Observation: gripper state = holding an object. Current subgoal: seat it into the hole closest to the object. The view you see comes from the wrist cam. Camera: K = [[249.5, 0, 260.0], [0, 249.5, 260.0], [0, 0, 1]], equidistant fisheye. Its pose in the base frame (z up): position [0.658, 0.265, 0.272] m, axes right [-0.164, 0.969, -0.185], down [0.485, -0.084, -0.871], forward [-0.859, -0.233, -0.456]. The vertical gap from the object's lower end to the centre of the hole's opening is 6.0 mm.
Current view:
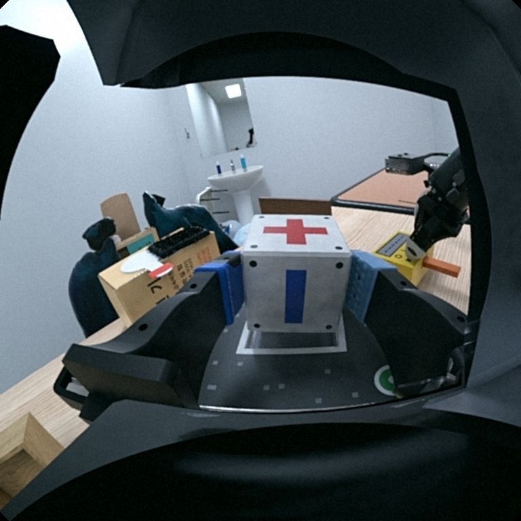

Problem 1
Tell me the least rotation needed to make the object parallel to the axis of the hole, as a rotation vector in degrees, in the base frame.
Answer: [9, -1, 0]

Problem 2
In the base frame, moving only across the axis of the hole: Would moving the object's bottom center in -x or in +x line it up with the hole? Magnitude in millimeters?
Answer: 4.1 mm +x
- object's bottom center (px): (292, 304)
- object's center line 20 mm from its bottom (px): (293, 277)

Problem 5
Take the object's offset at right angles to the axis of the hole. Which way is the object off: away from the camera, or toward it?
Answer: away

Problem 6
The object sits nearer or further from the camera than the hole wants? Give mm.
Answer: Further, 4.1 mm.
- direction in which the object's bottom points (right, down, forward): [0.03, 0.86, 0.50]

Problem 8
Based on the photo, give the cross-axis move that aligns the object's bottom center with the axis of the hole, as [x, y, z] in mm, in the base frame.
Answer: [4.1, 0.2, 0.0]
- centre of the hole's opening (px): (293, 316)
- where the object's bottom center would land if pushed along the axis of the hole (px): (293, 312)

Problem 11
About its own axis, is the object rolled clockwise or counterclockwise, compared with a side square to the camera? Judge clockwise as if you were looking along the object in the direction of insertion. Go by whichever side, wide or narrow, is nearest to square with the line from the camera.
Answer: counterclockwise

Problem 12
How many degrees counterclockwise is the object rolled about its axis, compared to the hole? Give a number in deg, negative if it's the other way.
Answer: 4

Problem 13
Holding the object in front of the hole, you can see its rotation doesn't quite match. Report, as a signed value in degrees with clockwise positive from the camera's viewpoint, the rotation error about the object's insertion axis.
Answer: -4 degrees

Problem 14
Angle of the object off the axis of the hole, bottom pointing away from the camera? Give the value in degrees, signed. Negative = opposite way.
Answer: 2

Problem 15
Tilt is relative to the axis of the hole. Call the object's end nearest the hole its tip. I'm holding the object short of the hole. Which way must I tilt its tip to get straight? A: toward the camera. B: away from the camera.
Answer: A

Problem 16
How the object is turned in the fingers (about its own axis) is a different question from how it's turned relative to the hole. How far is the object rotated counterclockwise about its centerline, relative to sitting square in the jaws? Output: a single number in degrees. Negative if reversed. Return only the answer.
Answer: -3

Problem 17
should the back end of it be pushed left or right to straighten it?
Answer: left
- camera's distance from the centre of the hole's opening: 15.1 cm
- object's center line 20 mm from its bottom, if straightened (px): (288, 276)
